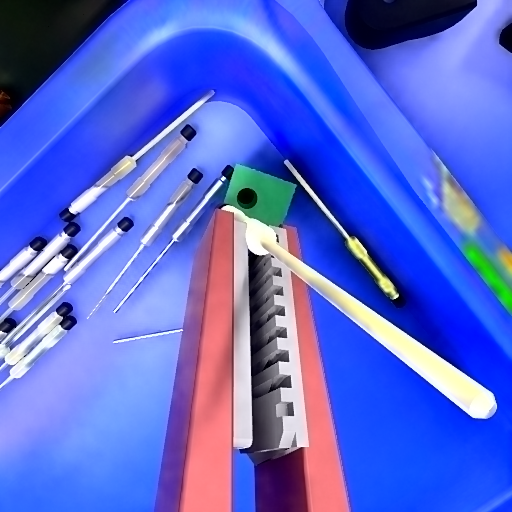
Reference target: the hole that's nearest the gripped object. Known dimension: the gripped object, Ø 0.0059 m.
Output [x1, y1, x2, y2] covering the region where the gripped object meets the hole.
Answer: [150, 130, 270, 250]
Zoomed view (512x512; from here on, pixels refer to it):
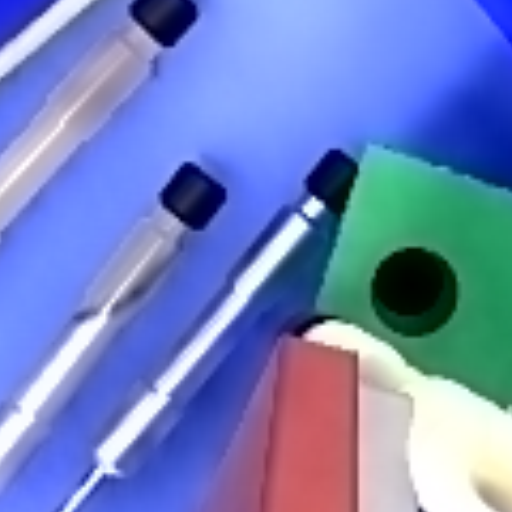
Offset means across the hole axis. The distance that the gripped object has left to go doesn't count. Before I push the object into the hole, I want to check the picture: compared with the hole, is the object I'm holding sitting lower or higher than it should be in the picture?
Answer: lower
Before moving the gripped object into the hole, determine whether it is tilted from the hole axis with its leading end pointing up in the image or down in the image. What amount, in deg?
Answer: up, 4°
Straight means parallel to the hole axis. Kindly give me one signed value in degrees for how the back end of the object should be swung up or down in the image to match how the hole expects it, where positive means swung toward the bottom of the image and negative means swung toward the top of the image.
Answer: -4°
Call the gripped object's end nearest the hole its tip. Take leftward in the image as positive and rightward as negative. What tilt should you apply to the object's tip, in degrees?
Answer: -13°
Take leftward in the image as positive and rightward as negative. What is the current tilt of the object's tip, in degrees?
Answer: 13°
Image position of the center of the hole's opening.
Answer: (414, 292)
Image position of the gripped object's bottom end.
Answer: (312, 347)
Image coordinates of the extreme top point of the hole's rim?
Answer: (414, 246)
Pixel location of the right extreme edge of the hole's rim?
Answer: (459, 292)
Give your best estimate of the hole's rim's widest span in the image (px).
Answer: 91 px
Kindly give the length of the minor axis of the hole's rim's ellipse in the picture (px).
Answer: 88 px
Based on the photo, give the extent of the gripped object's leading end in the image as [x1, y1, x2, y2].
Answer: [272, 308, 351, 387]
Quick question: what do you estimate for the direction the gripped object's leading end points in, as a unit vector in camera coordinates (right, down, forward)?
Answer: [-0.28, -0.26, 0.92]
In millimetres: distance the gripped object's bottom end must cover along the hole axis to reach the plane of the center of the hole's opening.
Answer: Can't tell exactly from nearly end-on: probably 0 to 13 mm. A side view would help.
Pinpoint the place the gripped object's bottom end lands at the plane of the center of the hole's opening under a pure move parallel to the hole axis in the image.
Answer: (317, 339)
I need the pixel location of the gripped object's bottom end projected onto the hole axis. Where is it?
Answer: (416, 296)
